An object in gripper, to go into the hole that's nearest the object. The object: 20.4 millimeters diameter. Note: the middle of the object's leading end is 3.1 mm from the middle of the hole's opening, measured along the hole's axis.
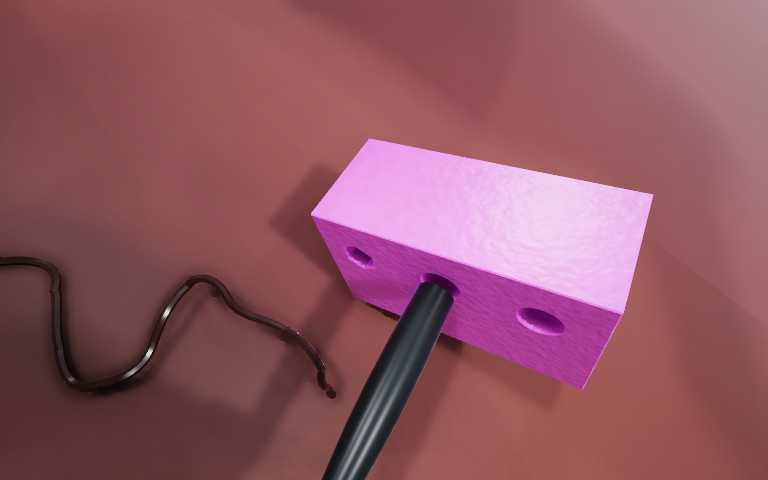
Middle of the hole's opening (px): (440, 286)
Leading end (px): (436, 292)
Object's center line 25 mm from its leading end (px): (414, 336)
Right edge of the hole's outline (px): (460, 297)
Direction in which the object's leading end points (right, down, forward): [0.47, -0.76, 0.45]
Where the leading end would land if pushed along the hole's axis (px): (439, 287)
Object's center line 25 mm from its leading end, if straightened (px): (414, 335)
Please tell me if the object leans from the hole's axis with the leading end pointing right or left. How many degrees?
1 degree left
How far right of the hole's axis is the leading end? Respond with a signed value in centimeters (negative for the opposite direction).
-0.02
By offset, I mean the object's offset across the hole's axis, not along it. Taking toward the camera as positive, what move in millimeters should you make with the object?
1.9 mm
